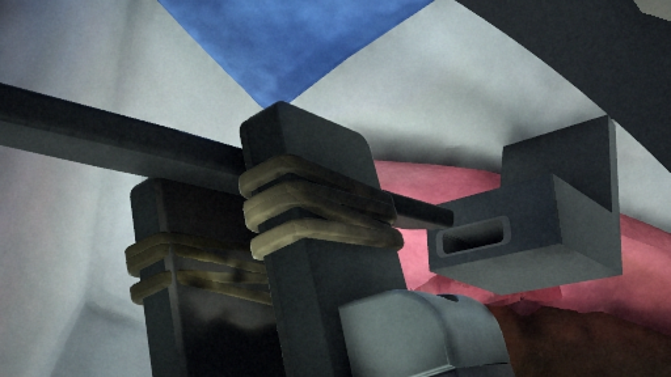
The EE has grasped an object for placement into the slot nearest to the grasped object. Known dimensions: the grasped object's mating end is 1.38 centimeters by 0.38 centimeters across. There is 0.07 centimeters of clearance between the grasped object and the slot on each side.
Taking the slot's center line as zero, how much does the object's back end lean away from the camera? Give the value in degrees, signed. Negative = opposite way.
-4.8
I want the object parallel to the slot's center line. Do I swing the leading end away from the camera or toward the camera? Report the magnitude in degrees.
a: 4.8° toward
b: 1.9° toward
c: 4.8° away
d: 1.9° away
a
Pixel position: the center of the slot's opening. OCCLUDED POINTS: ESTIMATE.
(472, 237)
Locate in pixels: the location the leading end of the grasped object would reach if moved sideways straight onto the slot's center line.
(435, 221)
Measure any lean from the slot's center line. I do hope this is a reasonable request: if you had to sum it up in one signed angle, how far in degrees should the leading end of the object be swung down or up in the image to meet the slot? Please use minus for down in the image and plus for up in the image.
-4.9°
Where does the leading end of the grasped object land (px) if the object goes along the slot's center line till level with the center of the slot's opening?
(469, 236)
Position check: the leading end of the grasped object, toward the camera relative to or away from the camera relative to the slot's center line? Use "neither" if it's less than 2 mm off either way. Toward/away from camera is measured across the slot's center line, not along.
neither
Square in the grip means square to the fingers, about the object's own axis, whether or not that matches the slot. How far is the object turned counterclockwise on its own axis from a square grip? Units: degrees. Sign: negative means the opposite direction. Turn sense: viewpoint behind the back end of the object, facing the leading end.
-19.6
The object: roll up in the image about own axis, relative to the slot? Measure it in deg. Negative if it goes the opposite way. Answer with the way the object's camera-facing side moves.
-10.0
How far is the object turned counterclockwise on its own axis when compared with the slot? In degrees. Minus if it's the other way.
-10.0
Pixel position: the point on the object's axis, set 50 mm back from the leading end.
(268, 180)
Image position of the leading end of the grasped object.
(432, 220)
